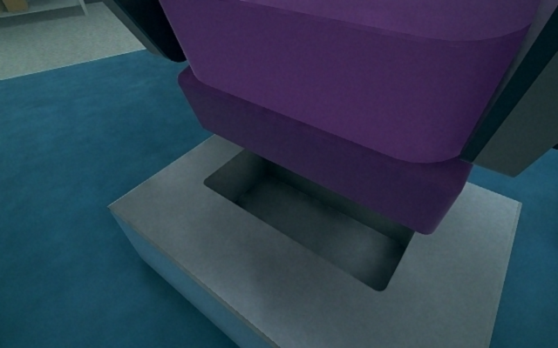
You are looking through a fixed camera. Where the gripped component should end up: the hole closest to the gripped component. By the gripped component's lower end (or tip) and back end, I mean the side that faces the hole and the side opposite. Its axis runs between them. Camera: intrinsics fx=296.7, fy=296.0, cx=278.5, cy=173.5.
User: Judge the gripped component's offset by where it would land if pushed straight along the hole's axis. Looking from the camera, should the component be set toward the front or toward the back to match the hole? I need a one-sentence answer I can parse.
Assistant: It should be set toward the back.
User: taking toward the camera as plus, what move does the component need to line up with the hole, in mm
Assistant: -2.5 mm
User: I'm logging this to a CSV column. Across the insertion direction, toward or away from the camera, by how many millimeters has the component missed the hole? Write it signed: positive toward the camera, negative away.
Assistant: 2.5
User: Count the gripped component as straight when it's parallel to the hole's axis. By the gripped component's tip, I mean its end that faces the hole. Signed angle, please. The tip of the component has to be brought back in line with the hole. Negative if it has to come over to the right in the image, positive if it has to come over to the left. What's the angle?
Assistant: 6°
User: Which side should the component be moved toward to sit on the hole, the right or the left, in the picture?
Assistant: left
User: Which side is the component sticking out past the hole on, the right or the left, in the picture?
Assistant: right
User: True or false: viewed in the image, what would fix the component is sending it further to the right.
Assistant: False
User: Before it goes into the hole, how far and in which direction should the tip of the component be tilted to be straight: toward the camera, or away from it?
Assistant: 13° toward the camera
